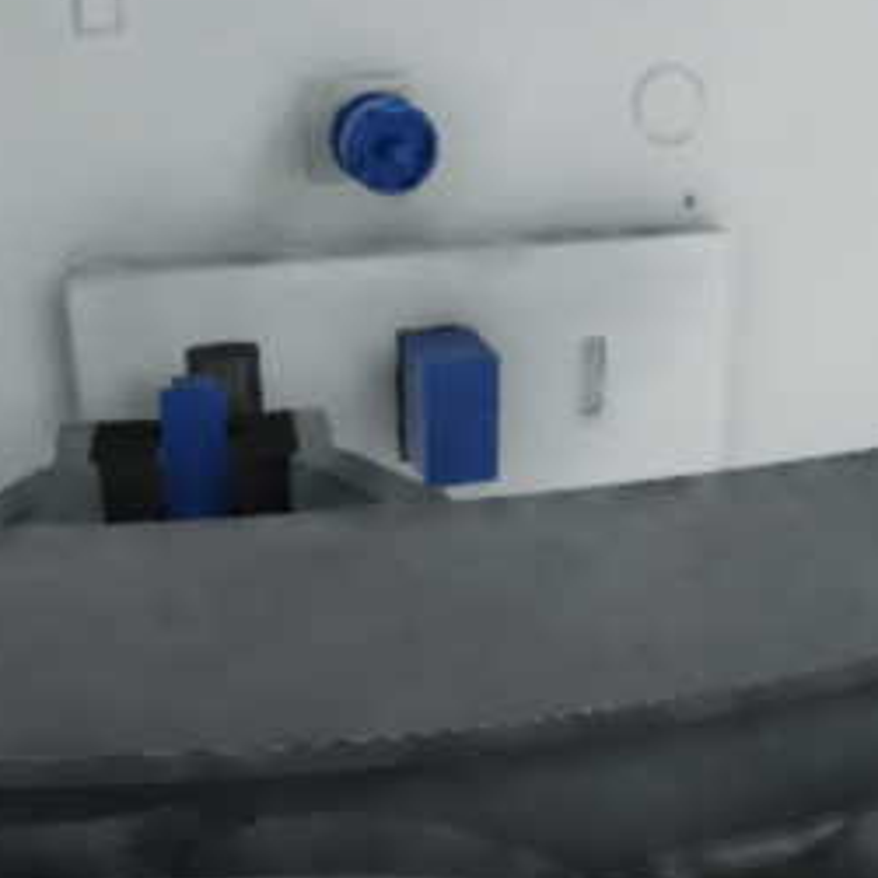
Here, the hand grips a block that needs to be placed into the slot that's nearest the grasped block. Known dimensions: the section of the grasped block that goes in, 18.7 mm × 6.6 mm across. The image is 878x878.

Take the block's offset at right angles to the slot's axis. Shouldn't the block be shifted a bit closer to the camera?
No

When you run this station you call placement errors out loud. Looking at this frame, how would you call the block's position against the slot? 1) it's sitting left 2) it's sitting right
1

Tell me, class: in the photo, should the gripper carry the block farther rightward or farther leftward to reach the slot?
It should carry it farther rightward.
